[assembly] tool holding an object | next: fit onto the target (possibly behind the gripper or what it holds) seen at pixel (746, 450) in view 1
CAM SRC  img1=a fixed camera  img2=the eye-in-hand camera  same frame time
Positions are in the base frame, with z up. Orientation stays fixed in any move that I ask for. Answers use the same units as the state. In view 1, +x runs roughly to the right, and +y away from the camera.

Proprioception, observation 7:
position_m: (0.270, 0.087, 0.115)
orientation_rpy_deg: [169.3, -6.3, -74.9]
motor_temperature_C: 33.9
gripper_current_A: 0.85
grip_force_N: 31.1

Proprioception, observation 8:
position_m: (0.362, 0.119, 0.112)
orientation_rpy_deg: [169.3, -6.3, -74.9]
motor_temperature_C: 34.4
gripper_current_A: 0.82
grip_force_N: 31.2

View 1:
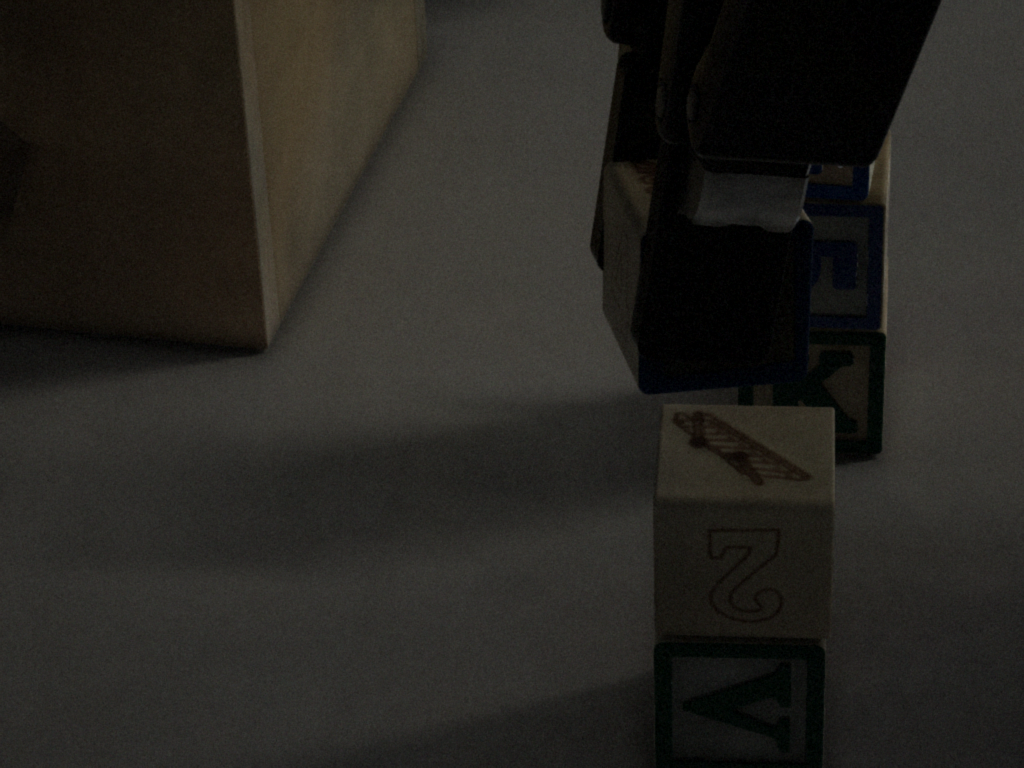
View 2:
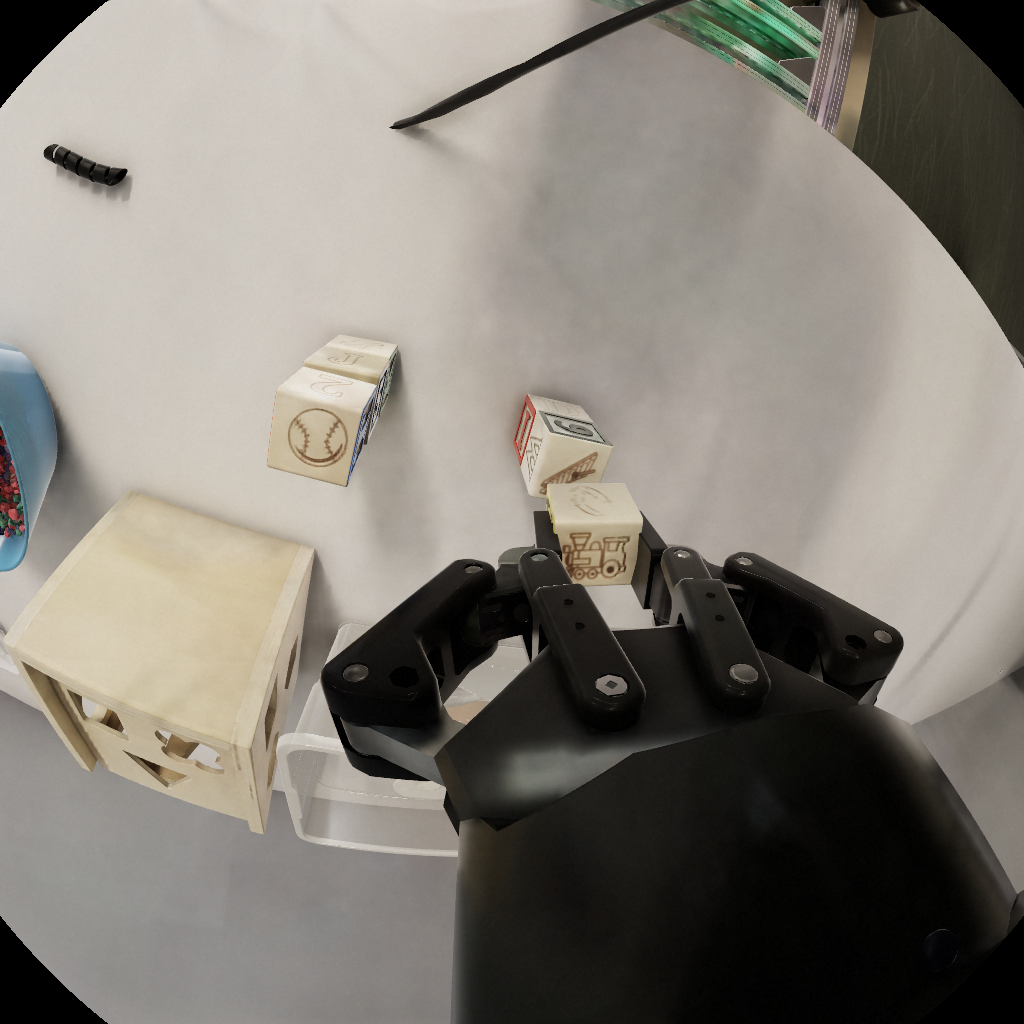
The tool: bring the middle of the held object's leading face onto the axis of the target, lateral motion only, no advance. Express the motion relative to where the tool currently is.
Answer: (0.007, 0.002, 0.000)
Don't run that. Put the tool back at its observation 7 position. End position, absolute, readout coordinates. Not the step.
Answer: (0.270, 0.087, 0.115)
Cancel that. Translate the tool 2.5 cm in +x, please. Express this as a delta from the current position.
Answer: (0.025, 0.000, 0.000)
